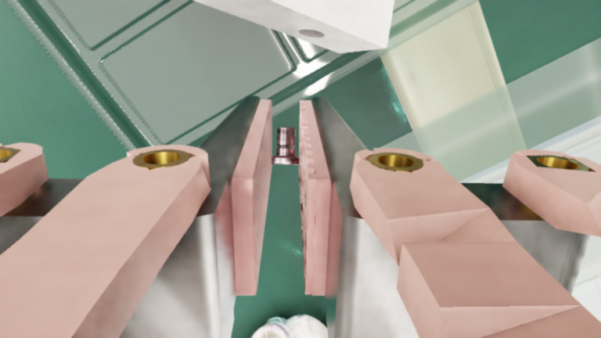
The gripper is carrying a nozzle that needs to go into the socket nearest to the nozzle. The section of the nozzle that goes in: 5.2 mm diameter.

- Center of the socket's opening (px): (311, 33)
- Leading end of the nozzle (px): (286, 127)
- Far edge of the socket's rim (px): (310, 37)
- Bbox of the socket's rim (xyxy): [298, 29, 324, 37]
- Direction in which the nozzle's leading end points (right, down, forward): [0.03, -1.00, 0.00]
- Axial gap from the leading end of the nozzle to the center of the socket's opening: 25.8 mm
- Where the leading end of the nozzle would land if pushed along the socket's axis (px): (300, 35)
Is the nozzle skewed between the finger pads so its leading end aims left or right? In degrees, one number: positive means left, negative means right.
-1
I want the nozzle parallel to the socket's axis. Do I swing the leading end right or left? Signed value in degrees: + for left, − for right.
-7
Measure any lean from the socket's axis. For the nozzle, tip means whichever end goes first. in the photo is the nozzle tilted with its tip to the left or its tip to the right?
left
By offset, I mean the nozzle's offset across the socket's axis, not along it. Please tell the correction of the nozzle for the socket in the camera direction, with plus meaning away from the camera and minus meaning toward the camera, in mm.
-3.4 mm
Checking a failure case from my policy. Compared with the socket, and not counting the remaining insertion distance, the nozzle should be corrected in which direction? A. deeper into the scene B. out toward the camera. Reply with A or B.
B
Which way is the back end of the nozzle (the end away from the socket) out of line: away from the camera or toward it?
Toward it
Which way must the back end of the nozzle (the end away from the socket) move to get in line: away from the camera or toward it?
Away from the camera
